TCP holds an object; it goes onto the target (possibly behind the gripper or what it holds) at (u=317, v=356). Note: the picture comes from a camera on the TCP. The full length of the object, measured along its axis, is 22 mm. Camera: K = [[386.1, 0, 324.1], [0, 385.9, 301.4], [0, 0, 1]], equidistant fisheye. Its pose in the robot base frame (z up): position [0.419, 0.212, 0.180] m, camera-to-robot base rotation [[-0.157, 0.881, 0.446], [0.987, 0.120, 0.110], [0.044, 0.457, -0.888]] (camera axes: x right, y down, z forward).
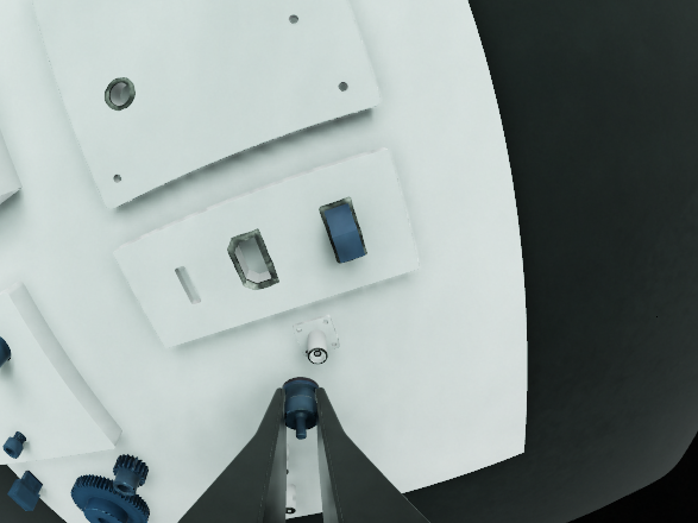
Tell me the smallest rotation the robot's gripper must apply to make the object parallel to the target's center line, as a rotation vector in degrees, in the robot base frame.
[2, -9, 0]

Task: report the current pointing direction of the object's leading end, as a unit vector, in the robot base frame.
[-0.15, -0.03, -0.99]

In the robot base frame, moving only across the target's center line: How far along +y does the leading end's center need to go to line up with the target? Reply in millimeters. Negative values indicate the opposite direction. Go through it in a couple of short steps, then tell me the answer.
Move right ≈ 7.0 mm, along [-0.15, 0.99, 0.00]
Move to the far side ≈ -0.6 mm, along [0.99, 0.15, 0.00]
y: 7.0 × 0.99 + -0.6 × 0.15 = 6.8 mm
Answer: +6.8

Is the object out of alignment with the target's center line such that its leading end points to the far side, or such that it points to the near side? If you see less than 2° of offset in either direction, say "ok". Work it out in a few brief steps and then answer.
If it were straight, the object would be seen about 40° from end-on
It's seen about 49° from end-on
Its back end leans 49 - 40 = 9° to the far side, so its leading end points to the near side
Answer: near side

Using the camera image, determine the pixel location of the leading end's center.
x=300, y=388

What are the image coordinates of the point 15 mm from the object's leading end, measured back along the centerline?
x=301, y=421

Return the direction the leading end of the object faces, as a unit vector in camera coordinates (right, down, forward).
[-0.05, -0.59, 0.81]

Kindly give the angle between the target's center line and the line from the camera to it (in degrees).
35°

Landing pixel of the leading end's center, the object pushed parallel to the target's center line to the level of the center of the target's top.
x=300, y=358
